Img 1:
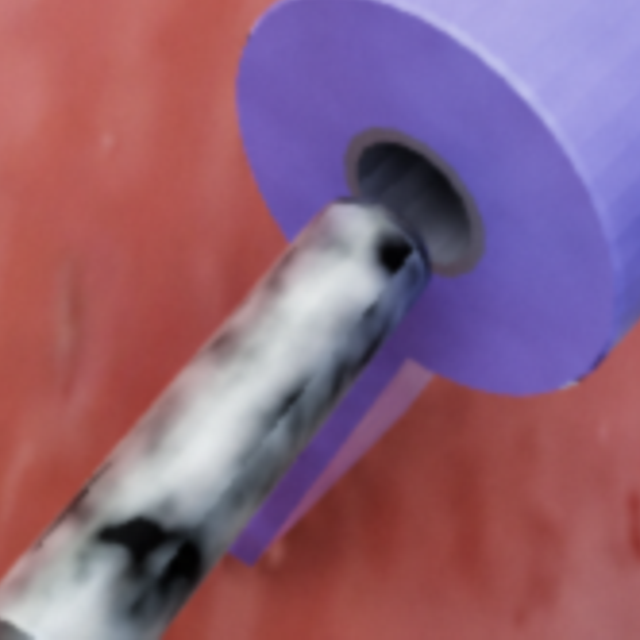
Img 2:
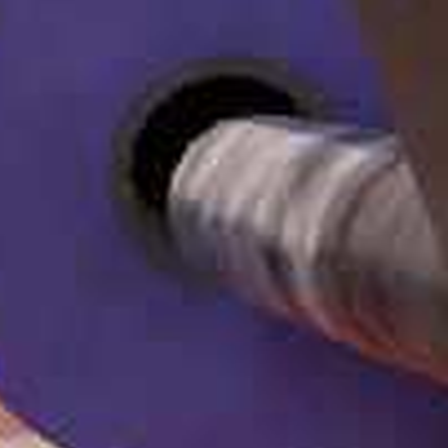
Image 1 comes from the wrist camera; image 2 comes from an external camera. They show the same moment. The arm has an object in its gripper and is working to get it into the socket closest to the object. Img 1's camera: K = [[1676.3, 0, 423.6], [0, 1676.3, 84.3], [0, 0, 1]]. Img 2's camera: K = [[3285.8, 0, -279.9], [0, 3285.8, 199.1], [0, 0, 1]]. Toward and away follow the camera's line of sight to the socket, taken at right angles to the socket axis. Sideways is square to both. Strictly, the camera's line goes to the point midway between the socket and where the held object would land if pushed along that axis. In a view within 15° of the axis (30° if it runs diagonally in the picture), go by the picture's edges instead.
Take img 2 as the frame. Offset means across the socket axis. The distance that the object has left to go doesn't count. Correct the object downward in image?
No

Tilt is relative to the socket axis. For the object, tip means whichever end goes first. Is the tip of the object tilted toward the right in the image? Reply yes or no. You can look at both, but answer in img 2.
no

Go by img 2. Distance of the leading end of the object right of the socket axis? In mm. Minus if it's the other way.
1.1

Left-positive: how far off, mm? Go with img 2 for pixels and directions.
-1.1 mm

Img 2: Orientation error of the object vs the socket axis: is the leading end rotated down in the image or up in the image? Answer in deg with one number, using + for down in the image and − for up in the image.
4

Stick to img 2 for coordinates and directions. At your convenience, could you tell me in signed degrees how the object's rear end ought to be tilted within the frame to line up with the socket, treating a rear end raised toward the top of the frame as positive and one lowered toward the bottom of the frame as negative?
-4°
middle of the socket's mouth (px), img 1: (412, 203)
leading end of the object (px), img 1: (383, 237)
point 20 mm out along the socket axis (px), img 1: (219, 376)
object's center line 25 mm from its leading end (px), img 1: (168, 502)
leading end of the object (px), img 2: (252, 202)
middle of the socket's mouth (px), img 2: (228, 173)
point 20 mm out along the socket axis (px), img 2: (258, 224)
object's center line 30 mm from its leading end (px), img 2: (385, 241)
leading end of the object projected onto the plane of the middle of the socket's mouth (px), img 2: (248, 196)
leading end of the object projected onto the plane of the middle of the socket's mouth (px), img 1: (407, 215)

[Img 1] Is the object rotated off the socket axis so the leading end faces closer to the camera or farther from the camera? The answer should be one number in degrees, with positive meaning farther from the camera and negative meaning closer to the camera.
1
